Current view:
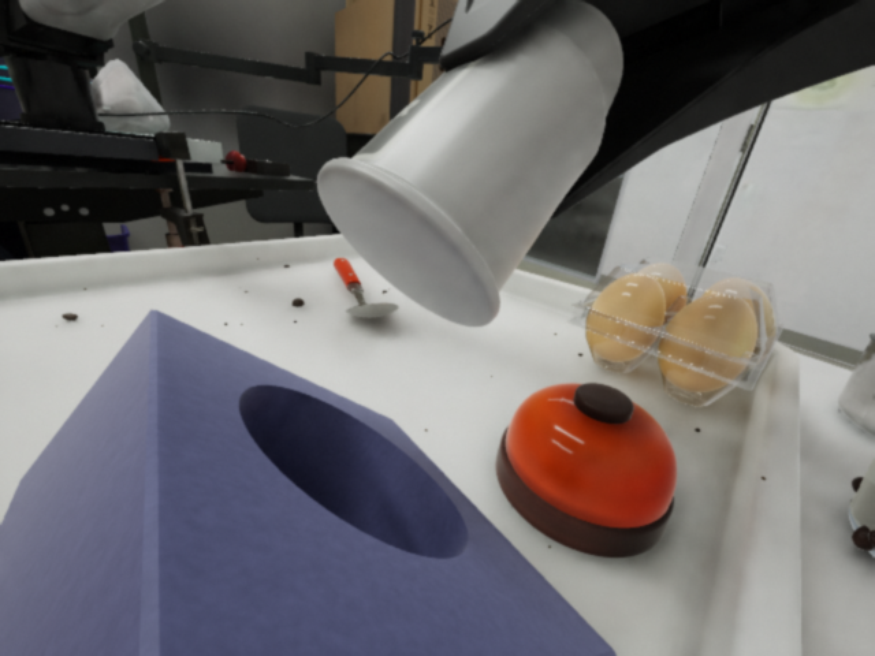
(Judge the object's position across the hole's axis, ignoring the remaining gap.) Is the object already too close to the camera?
No
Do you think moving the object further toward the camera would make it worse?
No
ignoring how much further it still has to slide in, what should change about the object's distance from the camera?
make it closer
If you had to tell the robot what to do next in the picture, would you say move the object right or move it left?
I'd say move it right.
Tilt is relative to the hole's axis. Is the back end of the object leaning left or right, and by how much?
Right, 4°
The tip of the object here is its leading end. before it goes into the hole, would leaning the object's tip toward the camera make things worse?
yes
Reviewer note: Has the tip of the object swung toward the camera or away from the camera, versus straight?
The tip has swung 9° toward the camera.
